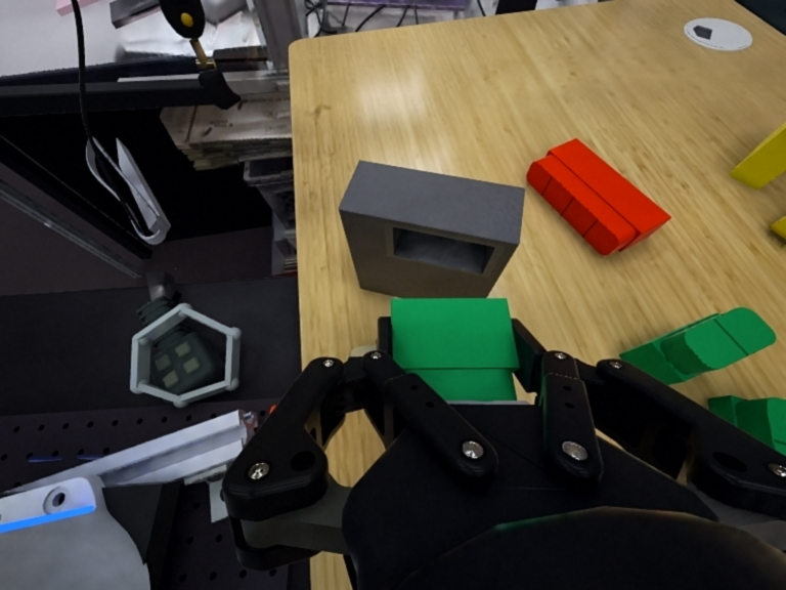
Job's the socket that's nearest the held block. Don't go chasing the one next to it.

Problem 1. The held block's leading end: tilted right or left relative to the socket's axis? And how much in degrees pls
15° left
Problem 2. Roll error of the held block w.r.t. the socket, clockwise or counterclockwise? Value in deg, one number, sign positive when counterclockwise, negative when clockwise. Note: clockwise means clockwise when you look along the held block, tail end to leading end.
-2
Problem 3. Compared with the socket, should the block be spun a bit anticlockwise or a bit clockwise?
anticlockwise
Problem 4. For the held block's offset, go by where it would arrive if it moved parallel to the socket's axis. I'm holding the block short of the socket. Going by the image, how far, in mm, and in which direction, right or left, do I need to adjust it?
10.7 mm, left
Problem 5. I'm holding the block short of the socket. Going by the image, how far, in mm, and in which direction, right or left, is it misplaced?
10.7 mm, right
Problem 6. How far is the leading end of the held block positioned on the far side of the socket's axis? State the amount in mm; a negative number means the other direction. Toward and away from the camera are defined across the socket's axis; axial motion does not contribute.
-6.2
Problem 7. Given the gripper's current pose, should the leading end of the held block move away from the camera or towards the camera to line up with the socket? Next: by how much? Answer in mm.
6.2 mm away
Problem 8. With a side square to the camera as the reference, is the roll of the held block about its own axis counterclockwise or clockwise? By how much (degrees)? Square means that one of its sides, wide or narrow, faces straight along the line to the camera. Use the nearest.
12° clockwise
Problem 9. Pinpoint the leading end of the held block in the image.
(444,310)
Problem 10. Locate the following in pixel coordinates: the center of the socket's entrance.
(439,251)
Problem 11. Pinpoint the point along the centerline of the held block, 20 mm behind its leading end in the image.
(447,343)
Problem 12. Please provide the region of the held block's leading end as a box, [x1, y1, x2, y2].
[390, 298, 507, 320]
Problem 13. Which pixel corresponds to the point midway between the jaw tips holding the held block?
(445,330)
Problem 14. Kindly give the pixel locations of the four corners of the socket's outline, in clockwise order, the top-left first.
(392,226), (495,247), (482,274), (393,255)
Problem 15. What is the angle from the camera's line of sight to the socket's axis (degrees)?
55
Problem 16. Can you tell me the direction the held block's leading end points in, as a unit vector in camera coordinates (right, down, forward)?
[-0.01, -0.89, 0.46]
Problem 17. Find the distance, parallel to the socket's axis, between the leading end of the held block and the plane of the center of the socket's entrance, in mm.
43.7 mm
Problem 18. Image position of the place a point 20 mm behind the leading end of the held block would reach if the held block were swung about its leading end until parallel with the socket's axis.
(437,342)
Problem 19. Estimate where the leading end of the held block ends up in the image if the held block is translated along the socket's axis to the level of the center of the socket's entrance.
(457,249)
